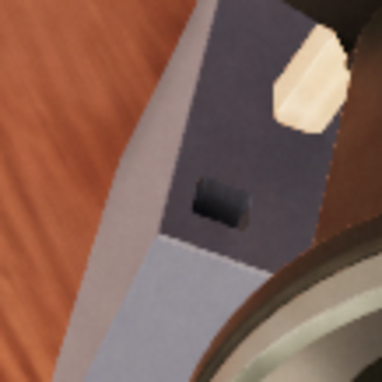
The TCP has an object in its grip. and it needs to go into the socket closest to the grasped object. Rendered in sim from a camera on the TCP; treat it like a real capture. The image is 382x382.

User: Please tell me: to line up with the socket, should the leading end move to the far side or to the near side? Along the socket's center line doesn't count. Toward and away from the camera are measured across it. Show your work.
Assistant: Leading end at (294, 113), socket at (222, 203)
Gap along the axis ≈ 13.5 mm
Pushed straight in, it lands at (249, 198)
Its miss has a component of 16.0 px to the far side
Scale that way ≈ 5.27 px/mm
Offset = 16.0 / 5.27 = 3.0 mm
So: near side
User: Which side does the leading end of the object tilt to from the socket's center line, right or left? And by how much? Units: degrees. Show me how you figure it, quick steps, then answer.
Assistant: Leading end at (294, 113)
10 mm back along its center line: (337, 53)
If it were straight, that would be at (328, 47)
The difference has a component of 10.6 px right
At about 8.46 px/mm, that's 10.6 / 8.46 = 1.3 mm
Its tail end leans asin(1.3 / 10) = 7° that way, so its leading end points left
So: 7 degrees left
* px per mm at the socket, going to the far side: 5.3
